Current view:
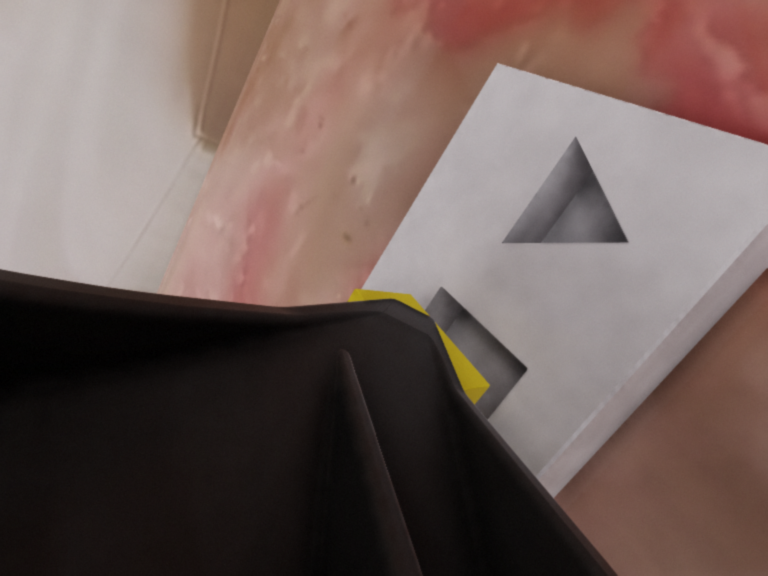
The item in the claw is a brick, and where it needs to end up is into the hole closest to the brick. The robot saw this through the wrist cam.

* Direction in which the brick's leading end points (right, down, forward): [0.71, 0.08, 0.70]
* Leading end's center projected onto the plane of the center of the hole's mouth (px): [429, 382]
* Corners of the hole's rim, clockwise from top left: [441, 285], [528, 368], [445, 472], [379, 377]
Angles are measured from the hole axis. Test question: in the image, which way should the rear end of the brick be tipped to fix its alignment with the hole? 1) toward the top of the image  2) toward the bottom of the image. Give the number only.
1
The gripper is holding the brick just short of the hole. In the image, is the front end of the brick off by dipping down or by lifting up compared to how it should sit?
up
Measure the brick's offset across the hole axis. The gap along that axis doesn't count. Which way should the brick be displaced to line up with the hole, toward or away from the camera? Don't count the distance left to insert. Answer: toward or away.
toward
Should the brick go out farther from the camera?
No
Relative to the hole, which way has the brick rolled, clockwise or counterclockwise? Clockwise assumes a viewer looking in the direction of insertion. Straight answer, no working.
Clockwise
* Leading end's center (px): [413, 381]
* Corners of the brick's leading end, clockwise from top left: [410, 293], [490, 385], [416, 474], [355, 378]
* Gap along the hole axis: 6.5 mm
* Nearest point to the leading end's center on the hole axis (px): [426, 372]
